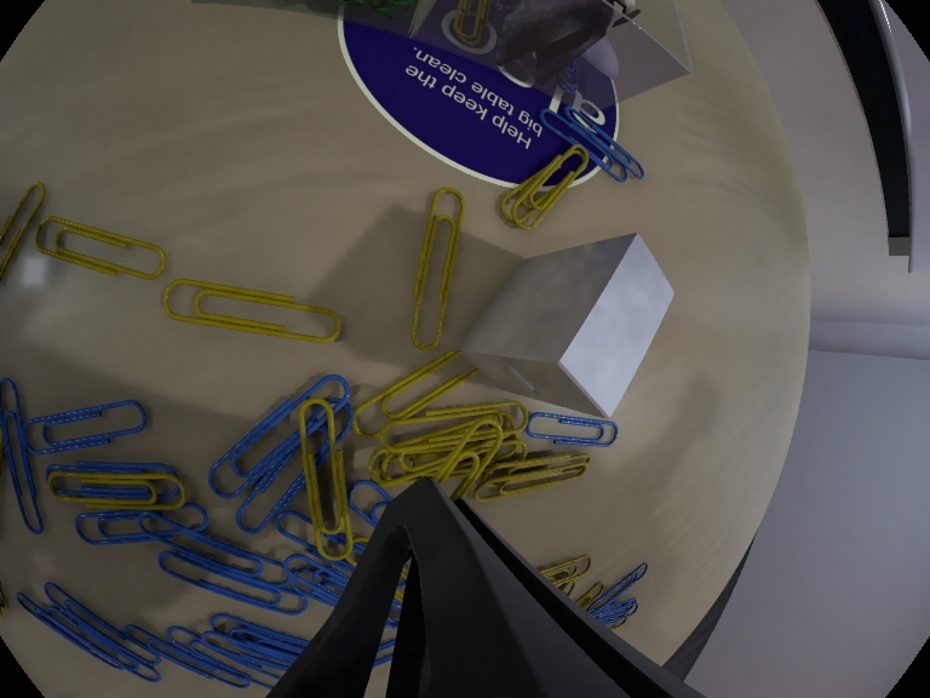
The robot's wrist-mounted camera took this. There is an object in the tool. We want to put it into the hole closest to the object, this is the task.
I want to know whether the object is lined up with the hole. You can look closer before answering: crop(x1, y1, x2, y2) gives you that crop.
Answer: crop(410, 340, 590, 520)
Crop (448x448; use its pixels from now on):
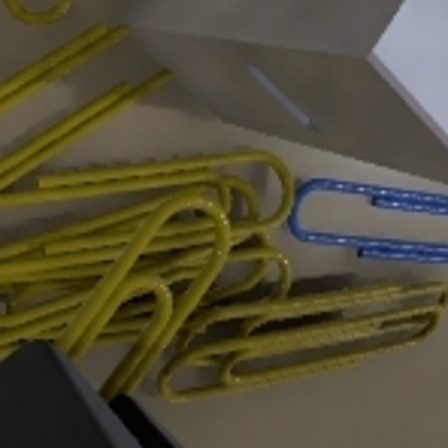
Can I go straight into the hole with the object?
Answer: No. Turn the object 5 deg counterclockwise, as seen from its rear end. Then push it straight in.
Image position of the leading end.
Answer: (215, 200)
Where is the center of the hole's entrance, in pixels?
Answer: (283, 99)
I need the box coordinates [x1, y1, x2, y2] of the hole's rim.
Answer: [244, 63, 320, 132]
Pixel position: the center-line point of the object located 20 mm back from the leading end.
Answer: (97, 363)
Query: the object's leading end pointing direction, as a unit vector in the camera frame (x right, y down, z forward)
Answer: [0.59, -0.77, 0.25]
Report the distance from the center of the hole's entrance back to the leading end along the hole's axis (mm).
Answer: 13 mm
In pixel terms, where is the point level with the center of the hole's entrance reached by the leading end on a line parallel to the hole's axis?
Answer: (285, 101)
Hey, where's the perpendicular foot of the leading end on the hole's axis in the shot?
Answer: (213, 198)
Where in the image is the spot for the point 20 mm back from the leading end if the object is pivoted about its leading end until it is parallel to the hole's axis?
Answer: (96, 363)
